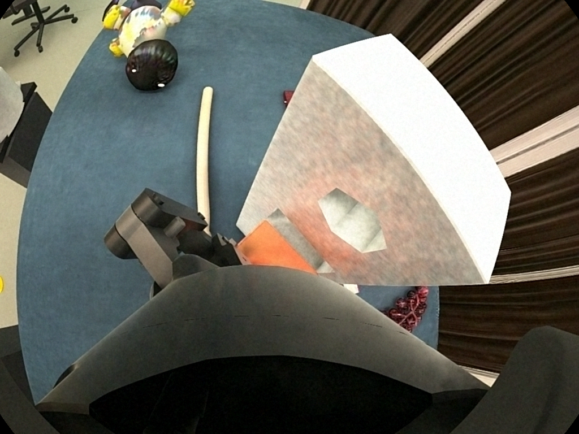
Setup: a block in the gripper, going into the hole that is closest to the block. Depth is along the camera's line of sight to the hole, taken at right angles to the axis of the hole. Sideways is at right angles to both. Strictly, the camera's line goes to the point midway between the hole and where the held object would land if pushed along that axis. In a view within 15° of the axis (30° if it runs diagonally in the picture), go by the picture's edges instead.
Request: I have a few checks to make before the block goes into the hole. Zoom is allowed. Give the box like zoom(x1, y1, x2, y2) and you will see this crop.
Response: zoom(240, 180, 390, 330)
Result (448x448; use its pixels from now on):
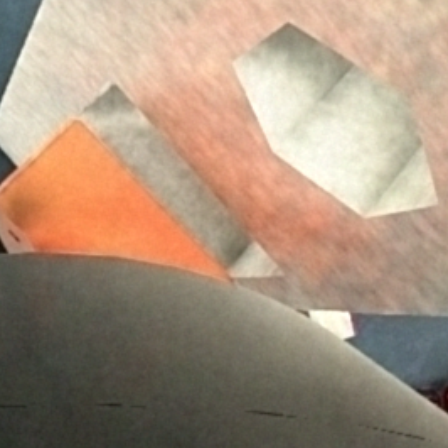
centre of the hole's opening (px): [172, 190]
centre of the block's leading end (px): [158, 202]
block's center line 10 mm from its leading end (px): [129, 231]
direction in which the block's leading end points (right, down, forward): [0.72, -0.69, 0.12]
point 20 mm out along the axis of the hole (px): [116, 245]
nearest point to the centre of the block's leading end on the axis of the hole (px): [155, 206]
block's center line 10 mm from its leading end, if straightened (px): [129, 230]
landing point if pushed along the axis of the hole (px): [176, 185]

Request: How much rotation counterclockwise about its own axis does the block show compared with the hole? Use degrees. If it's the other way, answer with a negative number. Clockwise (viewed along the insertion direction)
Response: -3

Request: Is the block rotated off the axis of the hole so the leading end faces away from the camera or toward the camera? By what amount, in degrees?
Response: toward, 14 degrees

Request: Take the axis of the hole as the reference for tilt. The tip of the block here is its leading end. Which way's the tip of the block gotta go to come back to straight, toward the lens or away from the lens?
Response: Away

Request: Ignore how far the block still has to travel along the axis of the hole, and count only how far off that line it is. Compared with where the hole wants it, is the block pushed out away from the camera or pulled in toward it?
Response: Pulled in

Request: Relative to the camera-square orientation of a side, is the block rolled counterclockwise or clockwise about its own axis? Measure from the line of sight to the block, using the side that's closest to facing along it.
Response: clockwise
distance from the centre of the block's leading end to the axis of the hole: 4.6 mm
